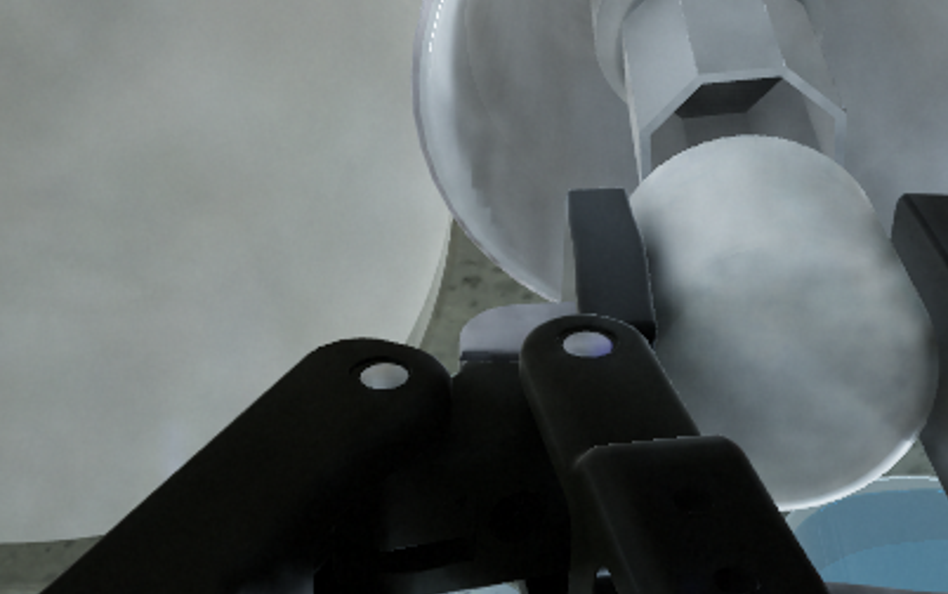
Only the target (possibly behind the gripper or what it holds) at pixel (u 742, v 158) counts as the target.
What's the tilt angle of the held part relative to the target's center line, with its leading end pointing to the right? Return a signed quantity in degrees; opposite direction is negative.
-3

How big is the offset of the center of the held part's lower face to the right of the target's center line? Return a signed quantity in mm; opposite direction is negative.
-3.3

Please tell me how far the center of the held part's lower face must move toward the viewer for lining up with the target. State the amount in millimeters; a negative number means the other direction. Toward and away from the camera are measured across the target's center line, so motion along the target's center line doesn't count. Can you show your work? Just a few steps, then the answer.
Leading end at [740, 256], target at [742, 158]
Gap along the axis ≈ 14.2 mm
Pushed straight on, it lands at [725, 195]
Its miss has a component of 32.2 px away from the viewer
Scale that way ≈ 6.12 px/mm
Offset = 32.2 / 6.12 = 5.3 mm
=> +5.3

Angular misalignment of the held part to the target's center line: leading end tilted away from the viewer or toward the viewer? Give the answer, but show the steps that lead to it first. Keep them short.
Leading end at [740, 256]
30 mm back along its center line: [779, 368]
If it were straight, that would be at [777, 415]
The difference has a component of 41.7 px toward the viewer
At about 6.76 px/mm, that's 41.7 / 6.76 = 6.2 mm
Its rear end leans asin(6.2 / 30) = 12° that way, so its leading end points away from the viewer
=> away

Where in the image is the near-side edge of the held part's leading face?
[708, 136]

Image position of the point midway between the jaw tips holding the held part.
[748, 261]

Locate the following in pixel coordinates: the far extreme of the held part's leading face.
[770, 368]

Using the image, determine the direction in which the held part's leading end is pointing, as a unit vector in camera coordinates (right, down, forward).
[0.07, -0.40, 0.91]
